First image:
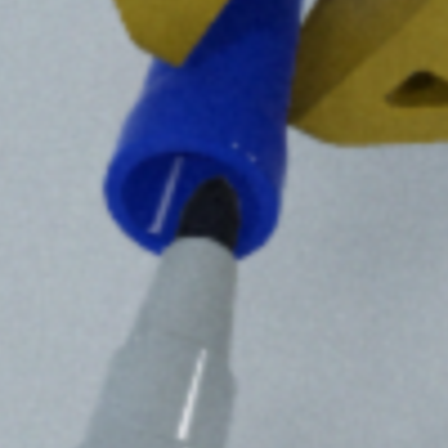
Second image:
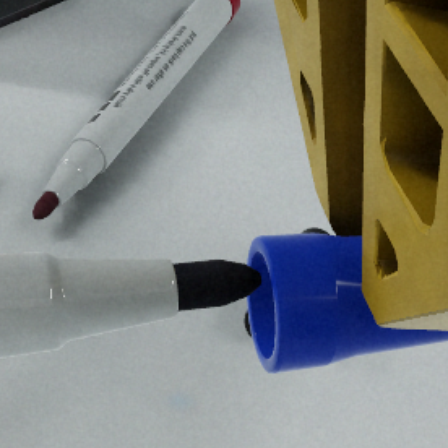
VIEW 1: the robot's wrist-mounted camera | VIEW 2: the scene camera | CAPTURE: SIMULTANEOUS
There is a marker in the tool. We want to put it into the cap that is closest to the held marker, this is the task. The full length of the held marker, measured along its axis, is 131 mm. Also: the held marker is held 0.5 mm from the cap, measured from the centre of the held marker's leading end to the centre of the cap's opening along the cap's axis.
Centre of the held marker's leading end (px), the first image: (220, 180)
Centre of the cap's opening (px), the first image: (190, 204)
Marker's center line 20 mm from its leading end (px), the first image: (171, 380)
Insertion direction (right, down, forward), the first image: [0.11, -0.73, 0.68]
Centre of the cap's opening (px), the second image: (260, 305)
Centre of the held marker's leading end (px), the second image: (260, 278)
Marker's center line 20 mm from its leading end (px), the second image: (52, 300)
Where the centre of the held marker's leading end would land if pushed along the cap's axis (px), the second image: (265, 278)
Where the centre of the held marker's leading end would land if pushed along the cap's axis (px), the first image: (221, 176)
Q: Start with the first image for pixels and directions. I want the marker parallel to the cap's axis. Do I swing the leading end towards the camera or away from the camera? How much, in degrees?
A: Away, 1.0°
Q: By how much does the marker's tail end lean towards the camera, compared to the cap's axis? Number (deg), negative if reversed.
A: -1.0
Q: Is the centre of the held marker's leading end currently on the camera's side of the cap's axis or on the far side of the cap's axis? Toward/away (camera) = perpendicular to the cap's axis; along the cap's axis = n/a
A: Camera's side
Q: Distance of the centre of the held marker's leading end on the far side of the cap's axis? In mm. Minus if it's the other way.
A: -3.7
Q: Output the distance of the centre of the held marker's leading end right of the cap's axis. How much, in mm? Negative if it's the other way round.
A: 1.8
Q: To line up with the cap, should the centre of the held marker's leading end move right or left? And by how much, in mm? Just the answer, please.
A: Left, 1.8 mm
